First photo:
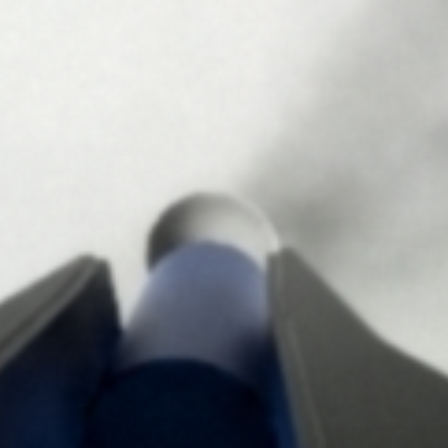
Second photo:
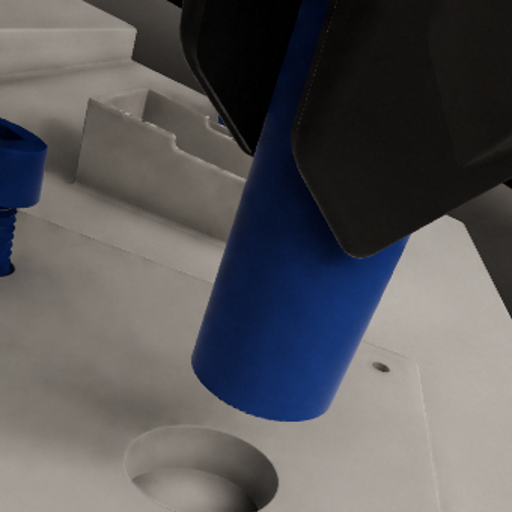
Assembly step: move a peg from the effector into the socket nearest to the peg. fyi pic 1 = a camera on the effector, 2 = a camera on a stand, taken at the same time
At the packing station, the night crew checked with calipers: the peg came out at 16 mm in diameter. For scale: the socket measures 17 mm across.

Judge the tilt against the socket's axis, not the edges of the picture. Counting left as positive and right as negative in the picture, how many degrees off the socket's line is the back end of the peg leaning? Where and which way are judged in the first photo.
3°

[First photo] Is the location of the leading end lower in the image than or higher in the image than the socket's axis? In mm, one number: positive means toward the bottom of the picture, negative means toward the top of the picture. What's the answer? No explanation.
+3

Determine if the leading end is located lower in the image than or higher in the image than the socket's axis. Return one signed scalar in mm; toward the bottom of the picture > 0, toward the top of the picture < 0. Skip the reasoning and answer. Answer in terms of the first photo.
+3

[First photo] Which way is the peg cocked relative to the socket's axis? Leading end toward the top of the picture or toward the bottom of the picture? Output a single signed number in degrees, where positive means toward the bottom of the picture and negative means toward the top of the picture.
+1

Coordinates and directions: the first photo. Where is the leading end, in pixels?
(208, 305)

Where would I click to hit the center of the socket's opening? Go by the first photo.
(212, 256)

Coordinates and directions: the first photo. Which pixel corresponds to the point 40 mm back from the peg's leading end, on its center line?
(184, 417)

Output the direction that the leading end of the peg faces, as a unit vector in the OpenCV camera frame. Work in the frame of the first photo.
[0.03, 0.03, 1.00]

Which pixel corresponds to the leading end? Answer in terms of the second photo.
(264, 379)

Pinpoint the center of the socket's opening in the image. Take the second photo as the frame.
(206, 468)

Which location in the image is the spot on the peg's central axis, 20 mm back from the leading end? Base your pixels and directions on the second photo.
(324, 226)

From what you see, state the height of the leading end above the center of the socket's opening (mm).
14 mm

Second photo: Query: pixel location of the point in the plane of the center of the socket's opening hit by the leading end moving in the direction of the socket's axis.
(232, 469)

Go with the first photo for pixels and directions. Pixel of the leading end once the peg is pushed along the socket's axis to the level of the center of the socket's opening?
(207, 278)

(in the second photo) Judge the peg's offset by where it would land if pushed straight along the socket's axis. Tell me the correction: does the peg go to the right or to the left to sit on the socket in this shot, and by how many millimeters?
To the left, 3 millimeters

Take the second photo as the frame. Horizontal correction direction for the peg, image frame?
left
